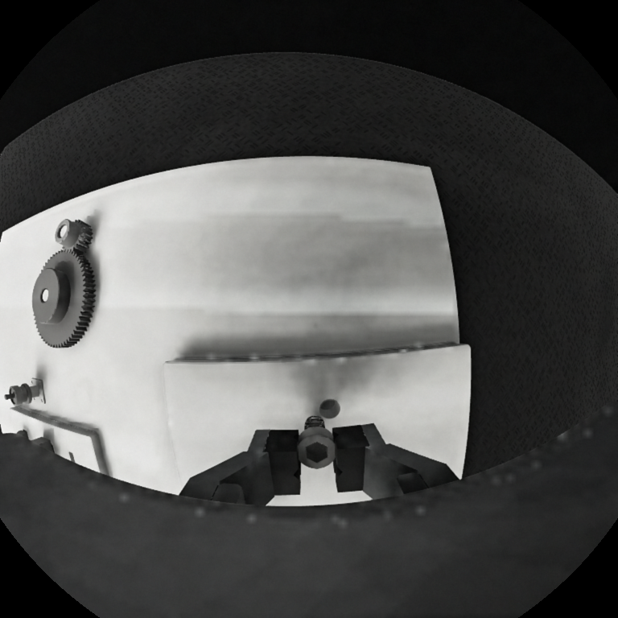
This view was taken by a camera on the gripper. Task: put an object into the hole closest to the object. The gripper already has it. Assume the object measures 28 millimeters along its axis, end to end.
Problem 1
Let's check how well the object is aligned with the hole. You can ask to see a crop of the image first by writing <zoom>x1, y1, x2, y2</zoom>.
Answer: <zoom>280, 380, 380, 480</zoom>
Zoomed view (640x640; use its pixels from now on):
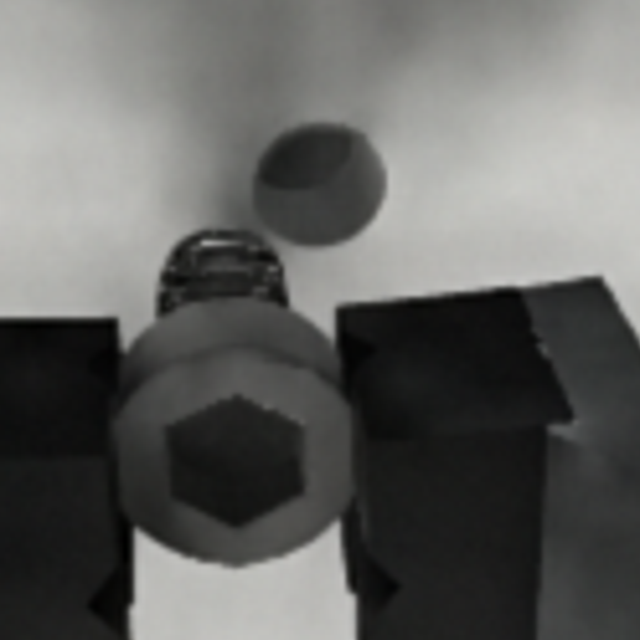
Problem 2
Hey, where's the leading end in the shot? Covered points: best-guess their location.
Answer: (221, 281)
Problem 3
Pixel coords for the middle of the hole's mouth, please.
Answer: (320, 185)
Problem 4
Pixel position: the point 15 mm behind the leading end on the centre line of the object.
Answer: (227, 365)
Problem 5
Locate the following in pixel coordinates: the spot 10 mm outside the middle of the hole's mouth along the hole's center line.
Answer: (343, 229)
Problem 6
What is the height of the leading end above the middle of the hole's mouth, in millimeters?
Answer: 4.3 mm
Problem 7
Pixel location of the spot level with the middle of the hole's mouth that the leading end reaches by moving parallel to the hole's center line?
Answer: (216, 261)
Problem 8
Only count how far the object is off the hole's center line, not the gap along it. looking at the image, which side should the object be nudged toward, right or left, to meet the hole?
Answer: right
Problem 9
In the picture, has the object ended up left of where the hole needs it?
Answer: Yes
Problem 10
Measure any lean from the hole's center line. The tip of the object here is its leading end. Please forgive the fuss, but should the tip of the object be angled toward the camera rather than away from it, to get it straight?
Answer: Yes
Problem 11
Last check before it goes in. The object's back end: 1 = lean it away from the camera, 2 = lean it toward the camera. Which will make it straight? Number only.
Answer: 1
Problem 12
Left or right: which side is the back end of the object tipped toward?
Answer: Left
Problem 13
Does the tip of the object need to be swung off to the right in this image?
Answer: No.
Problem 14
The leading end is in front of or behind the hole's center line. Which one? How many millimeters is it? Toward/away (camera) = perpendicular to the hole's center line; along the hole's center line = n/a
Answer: Behind, 2.7 mm
